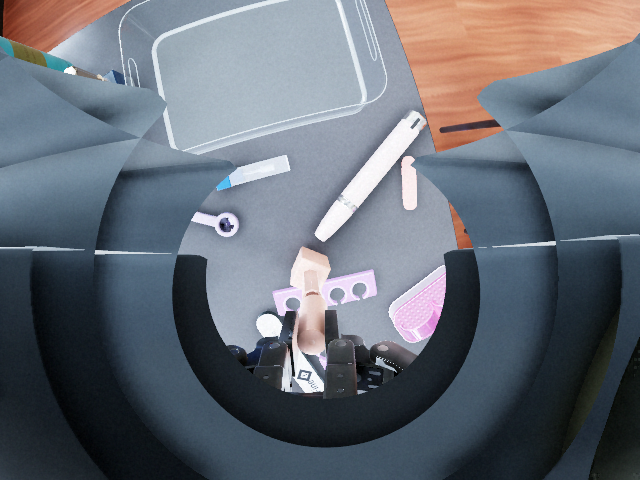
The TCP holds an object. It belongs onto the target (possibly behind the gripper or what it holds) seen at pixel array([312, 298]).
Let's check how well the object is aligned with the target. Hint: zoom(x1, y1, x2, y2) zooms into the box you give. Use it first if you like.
zoom(260, 260, 360, 360)
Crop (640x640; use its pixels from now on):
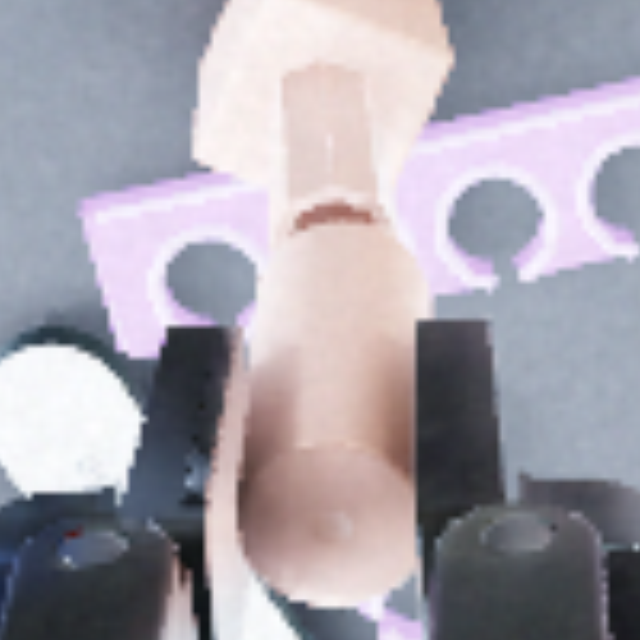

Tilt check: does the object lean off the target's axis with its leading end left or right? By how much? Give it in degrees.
right, 4 deg

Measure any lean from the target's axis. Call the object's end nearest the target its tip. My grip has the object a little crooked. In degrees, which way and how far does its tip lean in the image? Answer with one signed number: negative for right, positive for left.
-4°

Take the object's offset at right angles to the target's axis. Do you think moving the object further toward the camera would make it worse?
No

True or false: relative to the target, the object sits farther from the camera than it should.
True
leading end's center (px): (343, 300)
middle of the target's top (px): (334, 245)
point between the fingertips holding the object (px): (336, 418)
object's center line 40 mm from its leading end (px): (333, 488)
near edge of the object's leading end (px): (336, 221)
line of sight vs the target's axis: 23 deg
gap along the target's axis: 4 mm
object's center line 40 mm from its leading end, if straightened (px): (362, 488)
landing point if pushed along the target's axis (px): (342, 283)
